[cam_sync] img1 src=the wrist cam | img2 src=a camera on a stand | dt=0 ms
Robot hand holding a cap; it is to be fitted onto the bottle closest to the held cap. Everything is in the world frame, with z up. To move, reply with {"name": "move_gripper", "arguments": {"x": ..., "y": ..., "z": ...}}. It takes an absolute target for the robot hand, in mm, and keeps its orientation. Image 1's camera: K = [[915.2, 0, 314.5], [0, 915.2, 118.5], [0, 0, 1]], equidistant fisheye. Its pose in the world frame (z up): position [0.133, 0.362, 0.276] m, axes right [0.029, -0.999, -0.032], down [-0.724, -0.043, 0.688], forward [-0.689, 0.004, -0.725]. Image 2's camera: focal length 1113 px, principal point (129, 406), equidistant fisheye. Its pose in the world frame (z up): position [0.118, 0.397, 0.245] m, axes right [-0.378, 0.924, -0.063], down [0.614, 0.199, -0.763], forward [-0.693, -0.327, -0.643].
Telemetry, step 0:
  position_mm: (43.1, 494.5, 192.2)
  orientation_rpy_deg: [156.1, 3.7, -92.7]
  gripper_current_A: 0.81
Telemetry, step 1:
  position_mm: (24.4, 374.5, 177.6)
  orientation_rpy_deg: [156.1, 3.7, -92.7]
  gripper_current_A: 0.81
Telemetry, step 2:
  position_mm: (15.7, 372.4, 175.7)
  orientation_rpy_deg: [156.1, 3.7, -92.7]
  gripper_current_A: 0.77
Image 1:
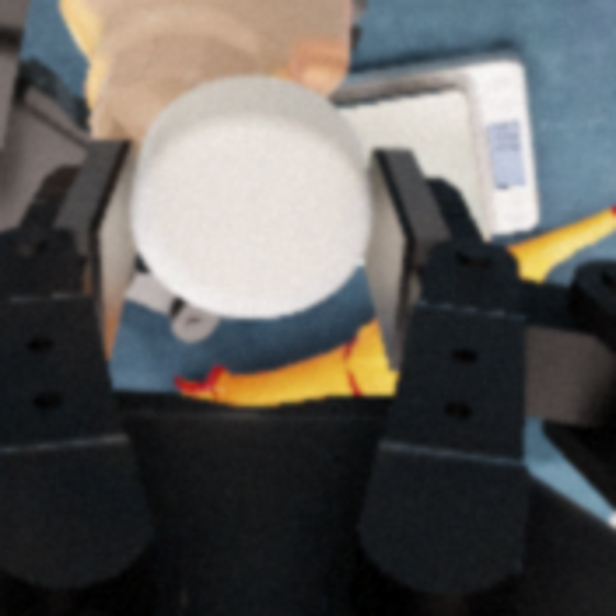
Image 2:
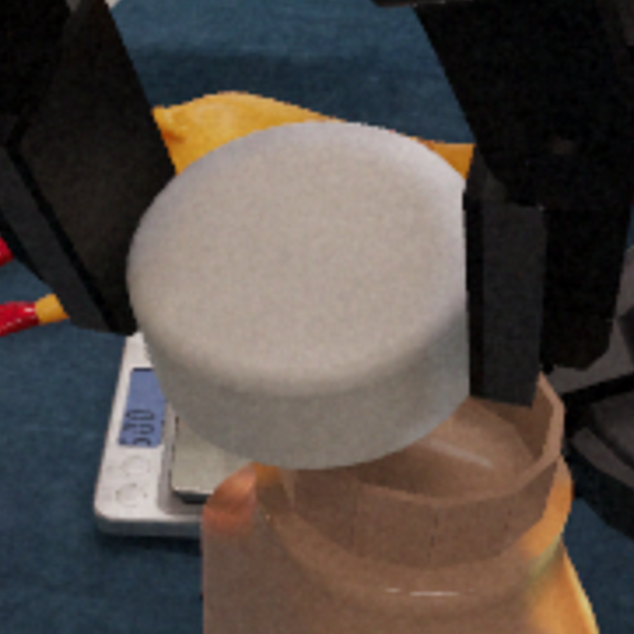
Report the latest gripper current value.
0.77 A
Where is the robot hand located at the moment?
(15.7, 372.4, 175.7)
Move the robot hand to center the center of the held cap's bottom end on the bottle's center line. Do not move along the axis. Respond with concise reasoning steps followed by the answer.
Now at (15.7, 372.4, 175.7)
Move by (0.1, 13.6, 0.0)
x: 15.7 + 0.1 = 15.8
y: 372.4 + 13.6 = 386.0
z: 175.7 + 0.0 = 175.7
Final answer: {"name": "move_gripper", "arguments": {"x": 15.8, "y": 386.0, "z": 175.7}}
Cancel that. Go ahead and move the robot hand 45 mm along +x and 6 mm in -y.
{"name": "move_gripper", "arguments": {"x": 60.7, "y": 366.4, "z": 175.7}}
